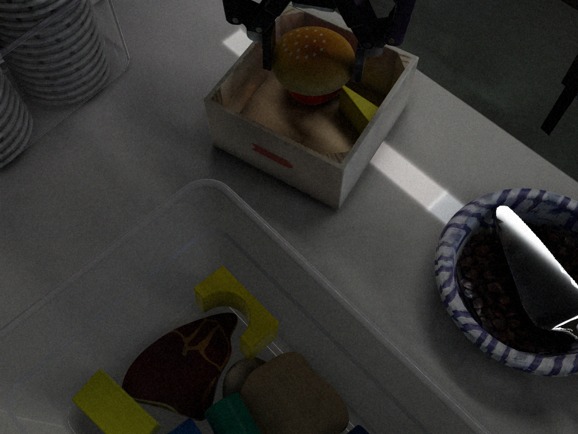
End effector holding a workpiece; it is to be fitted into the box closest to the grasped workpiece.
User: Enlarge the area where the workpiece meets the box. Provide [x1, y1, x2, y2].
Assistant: [140, 0, 480, 340]
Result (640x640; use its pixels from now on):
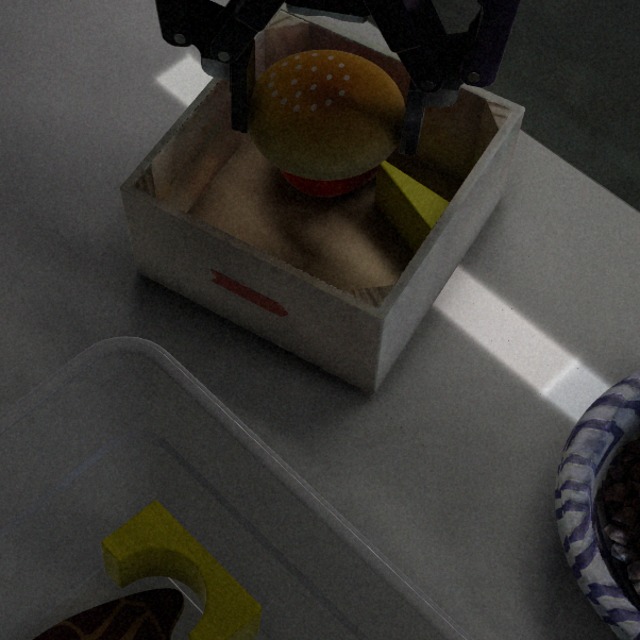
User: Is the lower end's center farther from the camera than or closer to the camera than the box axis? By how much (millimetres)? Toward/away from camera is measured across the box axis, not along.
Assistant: 5.2 mm farther
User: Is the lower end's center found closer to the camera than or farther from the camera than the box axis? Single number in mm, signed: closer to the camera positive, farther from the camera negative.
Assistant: -5.2
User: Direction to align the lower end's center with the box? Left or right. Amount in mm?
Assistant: 0.4 mm right
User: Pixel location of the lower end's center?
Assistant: (325, 121)
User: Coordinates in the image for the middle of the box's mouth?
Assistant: (325, 147)
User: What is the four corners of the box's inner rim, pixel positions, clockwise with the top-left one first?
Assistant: (280, 8), (513, 110), (378, 309), (130, 185)
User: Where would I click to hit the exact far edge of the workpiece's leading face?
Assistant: (327, 65)
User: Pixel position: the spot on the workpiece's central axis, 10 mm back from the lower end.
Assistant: (326, 105)
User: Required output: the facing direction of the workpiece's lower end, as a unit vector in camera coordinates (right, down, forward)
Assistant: [0.00, 0.49, 0.87]
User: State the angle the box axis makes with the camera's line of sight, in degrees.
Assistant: 40
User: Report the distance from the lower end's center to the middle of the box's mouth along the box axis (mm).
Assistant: 10.5
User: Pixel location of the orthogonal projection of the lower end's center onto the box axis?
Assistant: (326, 131)
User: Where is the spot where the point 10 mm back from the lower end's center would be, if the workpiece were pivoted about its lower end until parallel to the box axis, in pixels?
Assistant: (326, 106)
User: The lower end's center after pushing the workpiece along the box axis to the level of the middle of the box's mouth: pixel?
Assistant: (324, 138)
